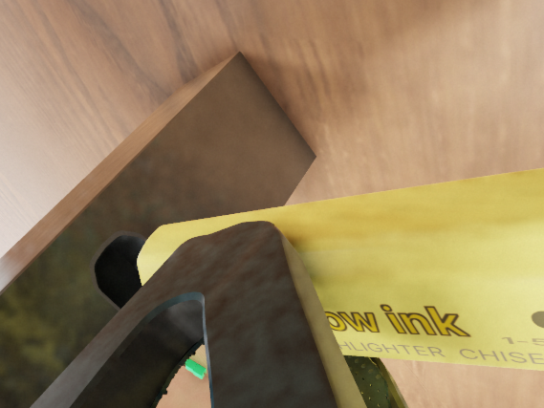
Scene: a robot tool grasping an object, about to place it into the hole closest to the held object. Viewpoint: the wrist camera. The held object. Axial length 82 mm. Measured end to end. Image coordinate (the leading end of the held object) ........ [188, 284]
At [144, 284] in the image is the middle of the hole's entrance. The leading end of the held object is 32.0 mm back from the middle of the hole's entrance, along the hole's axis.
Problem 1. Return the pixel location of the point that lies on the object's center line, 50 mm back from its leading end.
[482, 276]
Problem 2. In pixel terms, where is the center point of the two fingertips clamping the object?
[283, 294]
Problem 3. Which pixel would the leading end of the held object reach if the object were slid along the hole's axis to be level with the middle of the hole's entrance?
[115, 284]
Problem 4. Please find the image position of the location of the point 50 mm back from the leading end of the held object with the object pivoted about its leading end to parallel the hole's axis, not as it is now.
[455, 288]
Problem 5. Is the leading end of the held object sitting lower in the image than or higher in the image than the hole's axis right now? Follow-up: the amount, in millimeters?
0.0 mm
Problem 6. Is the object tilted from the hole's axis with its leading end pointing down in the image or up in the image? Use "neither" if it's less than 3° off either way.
neither
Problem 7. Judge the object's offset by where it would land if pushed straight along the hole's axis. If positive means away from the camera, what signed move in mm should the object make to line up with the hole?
+7.3 mm
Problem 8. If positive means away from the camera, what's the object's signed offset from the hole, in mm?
-7.3 mm
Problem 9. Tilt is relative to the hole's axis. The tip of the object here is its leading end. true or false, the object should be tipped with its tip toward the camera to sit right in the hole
false
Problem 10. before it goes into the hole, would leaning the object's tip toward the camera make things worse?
yes
